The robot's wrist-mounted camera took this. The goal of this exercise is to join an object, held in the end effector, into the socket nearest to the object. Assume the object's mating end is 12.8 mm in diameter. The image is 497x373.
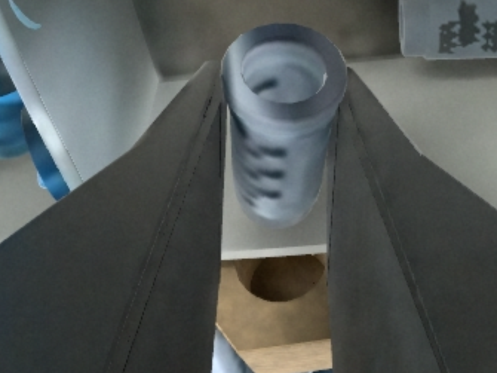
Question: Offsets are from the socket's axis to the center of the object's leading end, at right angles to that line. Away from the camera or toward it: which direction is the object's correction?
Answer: Toward the camera.
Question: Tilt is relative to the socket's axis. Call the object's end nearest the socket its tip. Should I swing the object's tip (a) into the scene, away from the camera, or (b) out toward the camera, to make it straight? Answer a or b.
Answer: a
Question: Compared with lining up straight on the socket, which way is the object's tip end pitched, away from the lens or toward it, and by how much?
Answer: Toward the lens, 2.5°
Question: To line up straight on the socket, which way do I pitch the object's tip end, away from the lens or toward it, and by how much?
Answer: Away from the lens, 2.5°
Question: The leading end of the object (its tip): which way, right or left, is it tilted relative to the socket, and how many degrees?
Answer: Left, 8.6°
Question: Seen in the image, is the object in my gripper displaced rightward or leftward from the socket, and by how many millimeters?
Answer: Rightward, 2 mm
